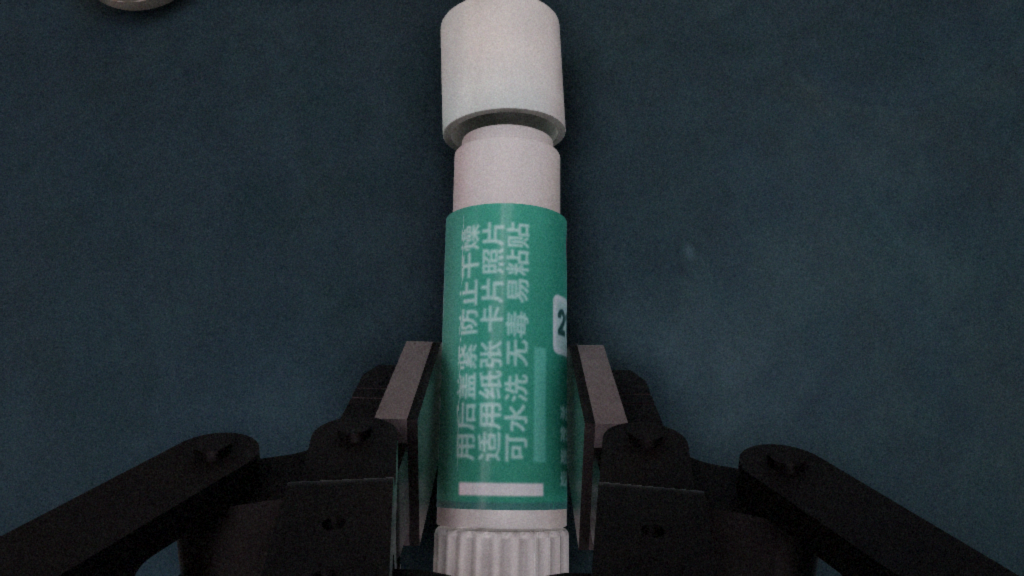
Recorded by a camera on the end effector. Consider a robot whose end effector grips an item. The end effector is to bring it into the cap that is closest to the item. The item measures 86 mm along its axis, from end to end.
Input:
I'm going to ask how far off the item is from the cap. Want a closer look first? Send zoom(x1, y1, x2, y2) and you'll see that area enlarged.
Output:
zoom(220, 66, 730, 576)
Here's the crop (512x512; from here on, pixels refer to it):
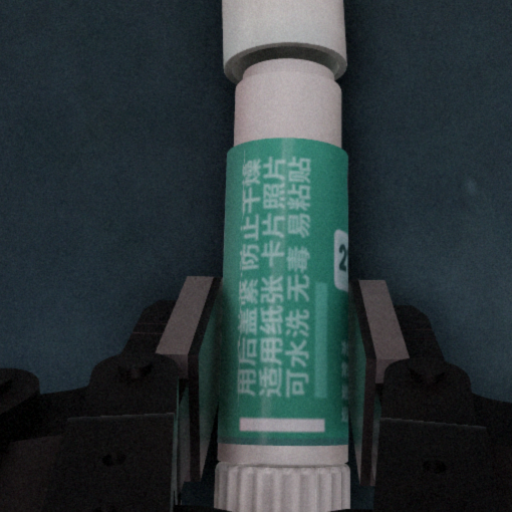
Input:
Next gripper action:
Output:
Swing the item's tail end 3.0 degrees right, pivoting on its leading end. Move the item 1 mm left. Then push it straight in.
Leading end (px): (288, 77)
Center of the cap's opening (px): (285, 69)
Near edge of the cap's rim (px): (284, 46)
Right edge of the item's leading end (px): (334, 77)
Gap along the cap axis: 2 mm
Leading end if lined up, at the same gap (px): (285, 77)
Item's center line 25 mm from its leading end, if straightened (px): (293, 196)
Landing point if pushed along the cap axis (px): (288, 69)
